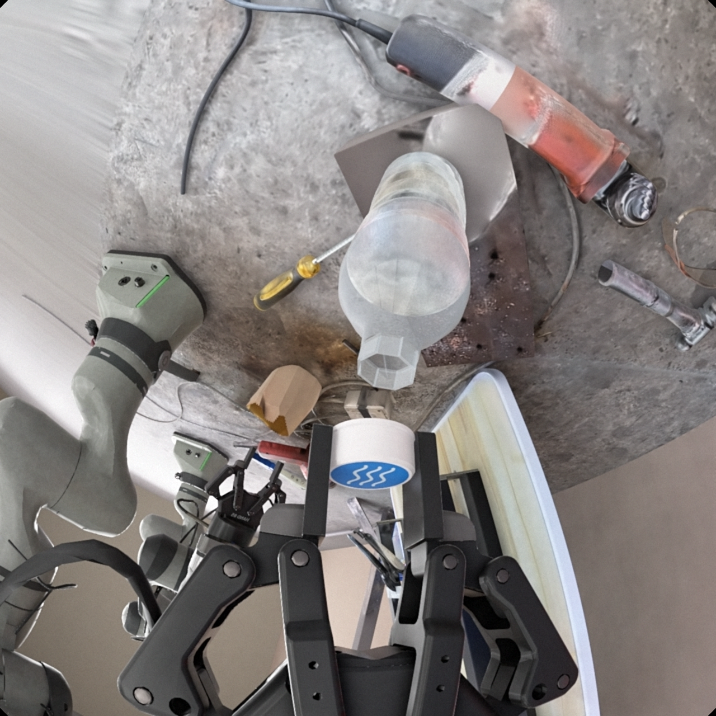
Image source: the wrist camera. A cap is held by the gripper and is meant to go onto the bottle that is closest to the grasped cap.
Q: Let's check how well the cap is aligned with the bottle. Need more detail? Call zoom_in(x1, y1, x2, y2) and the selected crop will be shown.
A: zoom_in(300, 310, 500, 510)
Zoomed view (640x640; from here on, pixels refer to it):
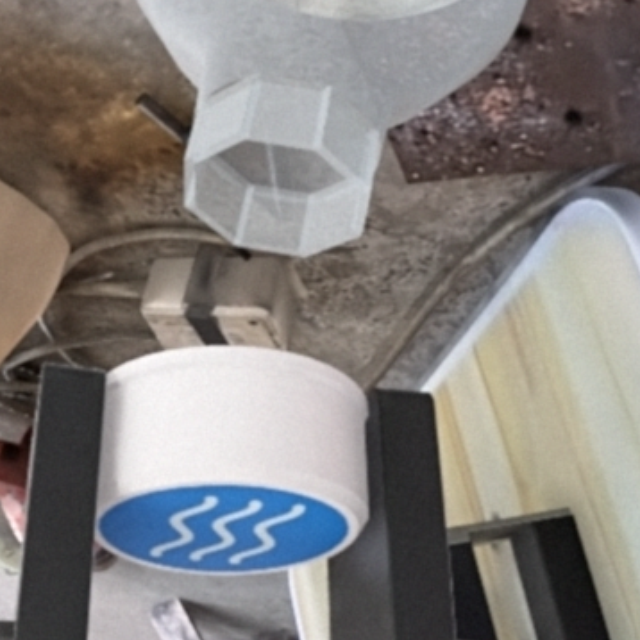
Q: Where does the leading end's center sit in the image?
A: x=225, y=416
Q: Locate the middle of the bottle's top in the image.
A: x=274, y=198
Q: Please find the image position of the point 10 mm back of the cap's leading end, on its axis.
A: x=225, y=498
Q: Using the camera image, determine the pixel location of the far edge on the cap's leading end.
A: x=213, y=473
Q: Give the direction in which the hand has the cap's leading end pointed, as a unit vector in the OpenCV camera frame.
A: [0.03, -0.76, 0.65]
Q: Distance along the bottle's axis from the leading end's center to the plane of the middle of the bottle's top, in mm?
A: 34.3 mm
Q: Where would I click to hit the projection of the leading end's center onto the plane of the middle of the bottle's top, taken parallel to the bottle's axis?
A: x=275, y=182
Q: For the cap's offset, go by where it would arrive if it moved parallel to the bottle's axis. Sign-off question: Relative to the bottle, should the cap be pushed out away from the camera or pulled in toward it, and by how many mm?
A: Out away from the camera, 3.2 mm
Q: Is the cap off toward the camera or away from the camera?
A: toward the camera
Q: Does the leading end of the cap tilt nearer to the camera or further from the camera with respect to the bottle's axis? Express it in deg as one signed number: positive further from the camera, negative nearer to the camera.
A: 1
